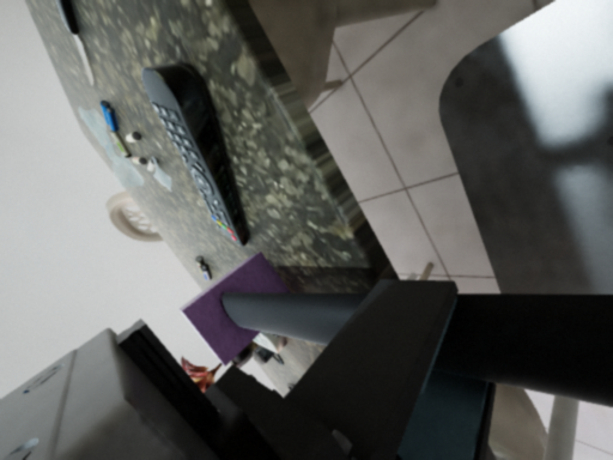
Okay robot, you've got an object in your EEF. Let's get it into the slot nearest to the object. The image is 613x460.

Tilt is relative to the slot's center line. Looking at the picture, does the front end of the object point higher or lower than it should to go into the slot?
higher

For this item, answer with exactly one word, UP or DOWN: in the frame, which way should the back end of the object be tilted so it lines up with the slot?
UP

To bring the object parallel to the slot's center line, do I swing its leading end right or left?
Right

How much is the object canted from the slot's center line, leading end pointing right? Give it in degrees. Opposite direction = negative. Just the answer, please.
-15

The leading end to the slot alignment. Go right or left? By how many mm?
0.4 mm right
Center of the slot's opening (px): (231, 312)
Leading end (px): (232, 312)
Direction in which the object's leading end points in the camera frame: [-0.68, 0.17, 0.72]
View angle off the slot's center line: 13°

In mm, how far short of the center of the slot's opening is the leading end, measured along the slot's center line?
Unclear when looking along the axis: roughly 0 to 13 mm. A side view would help.
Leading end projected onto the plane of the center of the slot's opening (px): (231, 312)
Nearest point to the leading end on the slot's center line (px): (233, 312)
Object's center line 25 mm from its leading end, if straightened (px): (239, 314)
